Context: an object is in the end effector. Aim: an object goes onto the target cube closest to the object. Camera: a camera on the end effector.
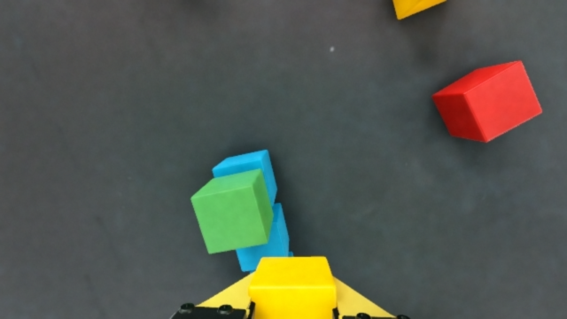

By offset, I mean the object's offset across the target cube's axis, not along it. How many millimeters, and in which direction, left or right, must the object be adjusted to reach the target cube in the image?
21 mm, left
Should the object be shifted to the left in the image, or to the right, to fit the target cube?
It should be shifted to the left.
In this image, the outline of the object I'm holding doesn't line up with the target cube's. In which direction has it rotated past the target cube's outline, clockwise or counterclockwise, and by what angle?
Clockwise, 10°.
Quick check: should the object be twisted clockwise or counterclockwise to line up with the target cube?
counterclockwise
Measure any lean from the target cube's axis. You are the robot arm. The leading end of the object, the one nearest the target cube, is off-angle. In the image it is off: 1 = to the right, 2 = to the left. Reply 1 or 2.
1
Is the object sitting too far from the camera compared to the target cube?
No
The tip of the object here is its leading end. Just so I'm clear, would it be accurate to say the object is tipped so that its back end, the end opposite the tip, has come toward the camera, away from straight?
Yes
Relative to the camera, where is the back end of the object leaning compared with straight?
Toward the camera
